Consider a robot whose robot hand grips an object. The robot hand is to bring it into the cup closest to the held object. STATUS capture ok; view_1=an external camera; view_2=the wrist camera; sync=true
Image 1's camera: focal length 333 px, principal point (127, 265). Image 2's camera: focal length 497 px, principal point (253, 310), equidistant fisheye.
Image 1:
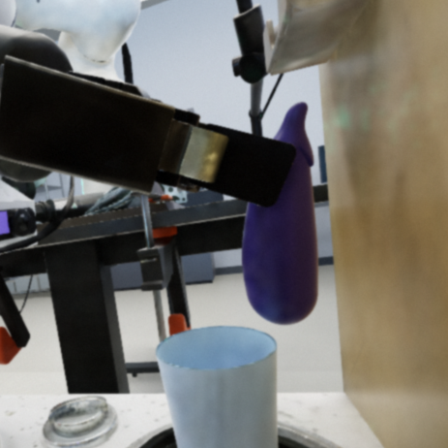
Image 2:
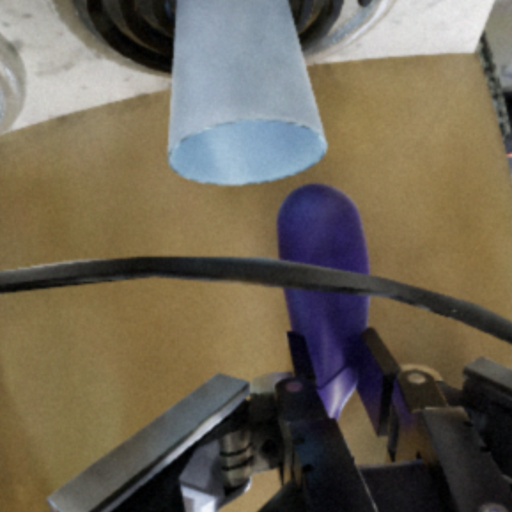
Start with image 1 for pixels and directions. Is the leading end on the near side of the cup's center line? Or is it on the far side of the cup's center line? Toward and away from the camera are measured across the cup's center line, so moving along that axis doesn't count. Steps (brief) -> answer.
Image 1: leading end at (283, 323), cup at (213, 344)
Image 2: leading end at (312, 184), cup at (247, 156)
Let g be the gap along the axis, d the offset away from image 1's camera, and s the offset to the right in image 1
s ≈ 29.0 mm
In image 1 it looks 6.9 mm out along the axis: 0.94 g + 0.35 d - 0.04 s = 6.9
In image 2 it looks 22.2 mm across the axis (right is positive): 1.0 d + 0.09 s = 22.2
Solving: g = 1.3 mm, d = 19.6 mm
=> far side

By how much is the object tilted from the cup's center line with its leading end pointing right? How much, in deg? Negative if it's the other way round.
-5

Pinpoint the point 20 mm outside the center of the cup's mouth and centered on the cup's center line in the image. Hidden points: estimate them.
(207, 297)

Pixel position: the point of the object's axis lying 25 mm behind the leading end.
(282, 267)

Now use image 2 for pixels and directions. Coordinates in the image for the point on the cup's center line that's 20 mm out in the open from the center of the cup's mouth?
(253, 218)

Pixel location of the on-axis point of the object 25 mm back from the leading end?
(321, 253)

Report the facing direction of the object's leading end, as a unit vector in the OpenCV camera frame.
[-0.10, -0.99, 0.02]

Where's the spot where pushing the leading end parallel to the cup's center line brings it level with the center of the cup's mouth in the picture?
(312, 181)

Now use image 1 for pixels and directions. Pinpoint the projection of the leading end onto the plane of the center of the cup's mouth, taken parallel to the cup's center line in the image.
(283, 326)

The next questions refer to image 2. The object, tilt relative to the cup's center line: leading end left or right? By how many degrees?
0 deg
